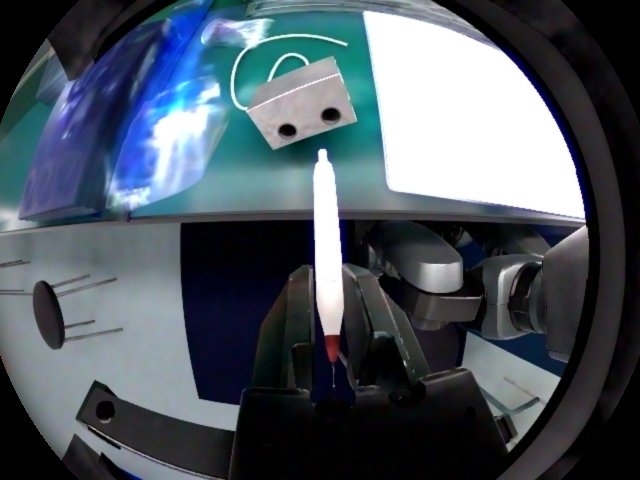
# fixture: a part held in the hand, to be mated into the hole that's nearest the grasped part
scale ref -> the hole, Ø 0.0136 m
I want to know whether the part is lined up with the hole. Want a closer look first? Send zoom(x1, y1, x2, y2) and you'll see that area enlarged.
zoom(260, 80, 400, 220)
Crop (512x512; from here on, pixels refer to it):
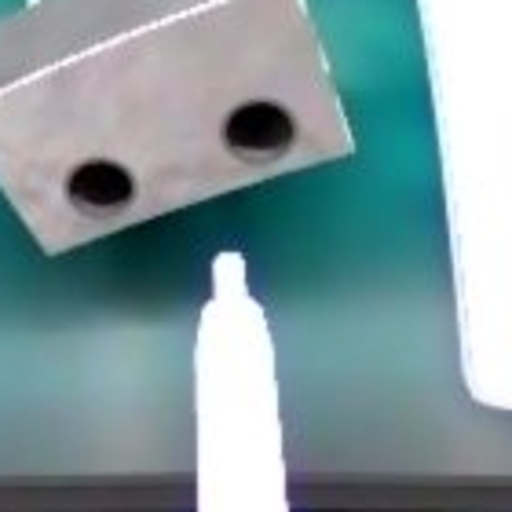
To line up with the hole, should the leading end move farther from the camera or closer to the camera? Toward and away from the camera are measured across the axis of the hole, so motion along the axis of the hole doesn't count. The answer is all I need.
Closer
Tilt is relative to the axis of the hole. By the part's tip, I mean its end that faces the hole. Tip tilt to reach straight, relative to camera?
2.3° away from the camera.
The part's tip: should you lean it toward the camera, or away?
away
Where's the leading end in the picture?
x=228, y=263
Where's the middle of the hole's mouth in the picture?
x=259, y=131
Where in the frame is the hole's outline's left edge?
x=225, y=134
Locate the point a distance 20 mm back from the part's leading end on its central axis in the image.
x=233, y=343
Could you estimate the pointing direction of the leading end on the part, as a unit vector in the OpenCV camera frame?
[-0.03, -0.88, 0.48]
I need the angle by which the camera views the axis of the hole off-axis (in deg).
29.1
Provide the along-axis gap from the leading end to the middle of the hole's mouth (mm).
37.3
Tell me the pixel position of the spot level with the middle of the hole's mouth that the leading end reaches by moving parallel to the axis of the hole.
x=221, y=156
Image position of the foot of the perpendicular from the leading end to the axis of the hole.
x=273, y=235
